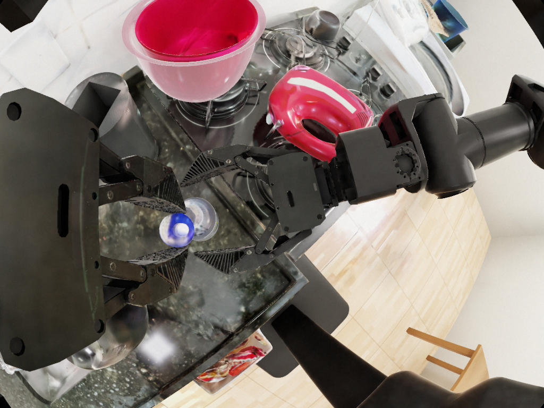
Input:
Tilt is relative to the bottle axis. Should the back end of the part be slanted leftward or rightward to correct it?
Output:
It should be slanted leftward.
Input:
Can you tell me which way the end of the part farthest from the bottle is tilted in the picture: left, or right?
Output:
Right
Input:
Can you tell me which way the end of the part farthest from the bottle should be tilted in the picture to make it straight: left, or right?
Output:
Left
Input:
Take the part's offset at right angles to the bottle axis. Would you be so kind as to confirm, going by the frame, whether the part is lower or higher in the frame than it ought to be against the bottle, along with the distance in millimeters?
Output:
Lower, 12.4 mm
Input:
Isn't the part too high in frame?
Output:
No
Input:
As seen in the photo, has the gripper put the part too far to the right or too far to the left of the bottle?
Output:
It has put it too far to the left.
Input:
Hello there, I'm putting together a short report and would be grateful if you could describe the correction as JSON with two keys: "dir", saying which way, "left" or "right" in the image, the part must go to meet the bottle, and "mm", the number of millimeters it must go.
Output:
{"dir": "right", "mm": 5.0}
